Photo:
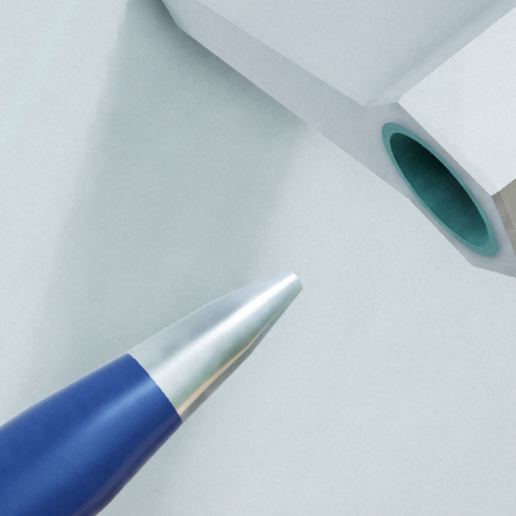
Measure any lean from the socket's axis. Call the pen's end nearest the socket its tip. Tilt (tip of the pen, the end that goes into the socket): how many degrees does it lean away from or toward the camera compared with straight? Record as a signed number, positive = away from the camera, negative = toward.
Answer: 10°
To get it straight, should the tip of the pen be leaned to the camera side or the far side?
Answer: Lean it 10° to the camera side.
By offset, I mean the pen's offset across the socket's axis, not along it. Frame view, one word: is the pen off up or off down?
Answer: up
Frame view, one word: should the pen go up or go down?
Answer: down
